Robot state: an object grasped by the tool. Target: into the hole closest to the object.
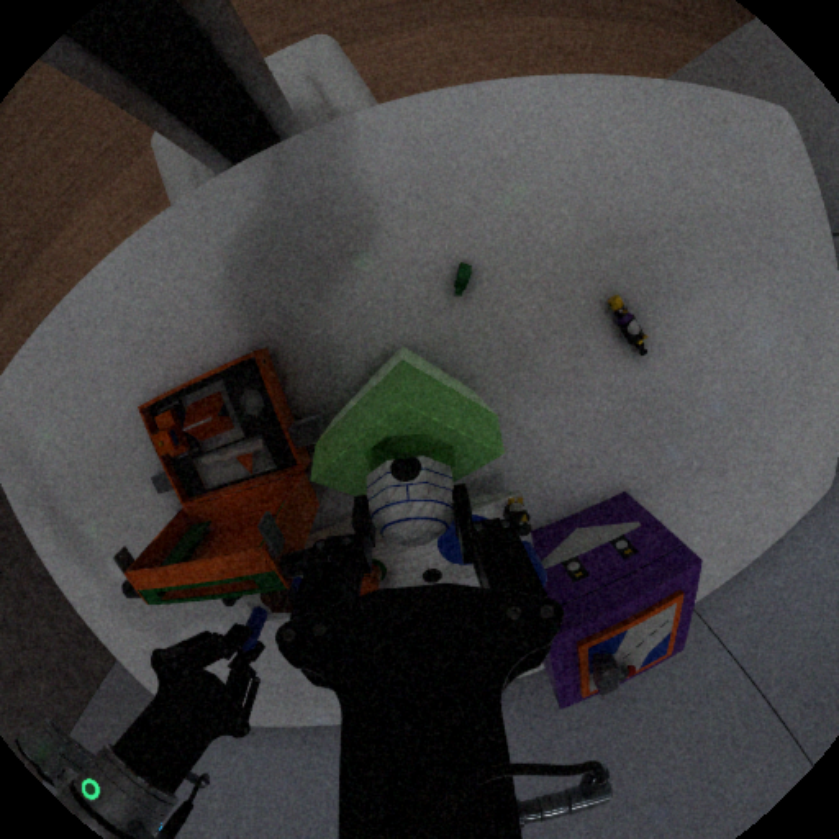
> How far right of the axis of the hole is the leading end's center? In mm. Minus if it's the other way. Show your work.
Leading end at (410, 479), hole at (410, 460)
Gap along the axis ≈ 9.1 mm
Pushed straight in, it lands at (409, 462)
Its miss has a component of 1.1 px left
Scale that way ≈ 2.1 px/mm
Offset = 1.1 / 2.1 = 0.5 mm
=> -0.5
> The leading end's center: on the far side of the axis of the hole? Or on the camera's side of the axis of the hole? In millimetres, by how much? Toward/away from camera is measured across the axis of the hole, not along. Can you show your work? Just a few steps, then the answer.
Leading end at (410, 479), hole at (410, 460)
Gap along the axis ≈ 9.1 mm
Pushed straight in, it lands at (409, 462)
Its miss has a component of 2.1 px away from the camera
Scale that way ≈ 1.1 px/mm
Offset = 2.1 / 1.1 = 1.9 mm
=> Far side, 1.9 mm
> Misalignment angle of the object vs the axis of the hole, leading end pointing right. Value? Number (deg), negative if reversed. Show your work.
Leading end at (410, 479)
30 mm back along its center line: (415, 540)
If it were straight, that would be at (411, 540)
The difference has a component of 4.0 px right
At about 2.36 px/mm, that's 4.0 / 2.36 = 1.7 mm
Its back end leans asin(1.7 / 30) = 3° that way, so its leading end points left
=> -3
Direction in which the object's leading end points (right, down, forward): [-0.09, -0.78, 0.62]
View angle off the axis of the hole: 58°
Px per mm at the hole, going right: 2.1
